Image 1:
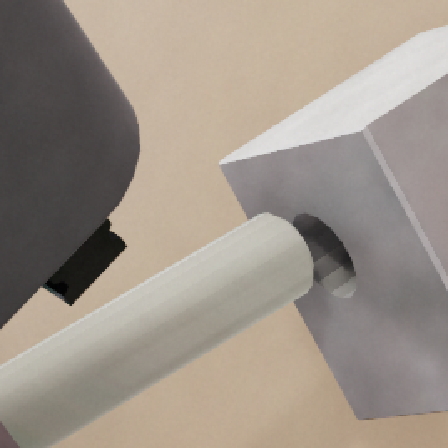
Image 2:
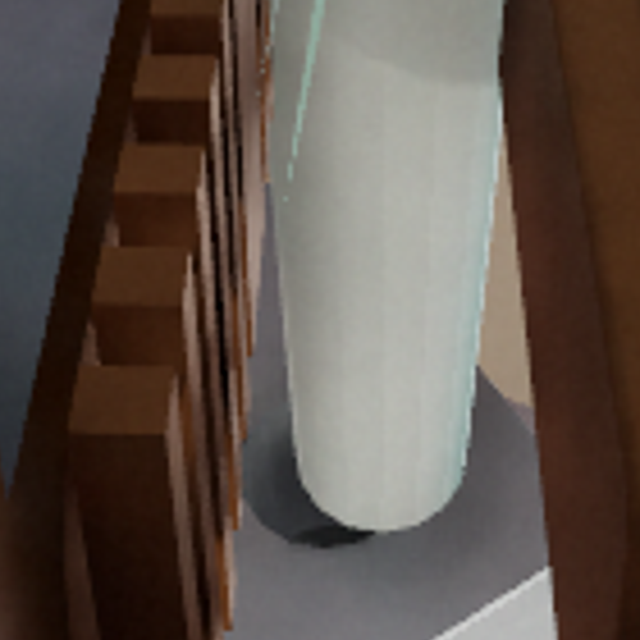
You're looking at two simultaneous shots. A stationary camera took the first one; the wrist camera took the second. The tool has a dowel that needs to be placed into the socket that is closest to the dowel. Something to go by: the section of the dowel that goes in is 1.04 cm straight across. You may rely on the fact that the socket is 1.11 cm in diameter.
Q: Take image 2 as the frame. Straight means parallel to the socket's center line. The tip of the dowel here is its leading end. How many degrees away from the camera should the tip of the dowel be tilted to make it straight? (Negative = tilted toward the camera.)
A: -3°

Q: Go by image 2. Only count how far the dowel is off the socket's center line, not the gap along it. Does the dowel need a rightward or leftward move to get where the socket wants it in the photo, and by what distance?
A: Leftward, 3.5 mm

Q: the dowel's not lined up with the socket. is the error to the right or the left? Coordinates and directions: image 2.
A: to the right

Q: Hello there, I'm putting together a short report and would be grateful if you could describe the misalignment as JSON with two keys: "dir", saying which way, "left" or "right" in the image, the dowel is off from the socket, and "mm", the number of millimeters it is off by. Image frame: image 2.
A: {"dir": "right", "mm": 3.5}
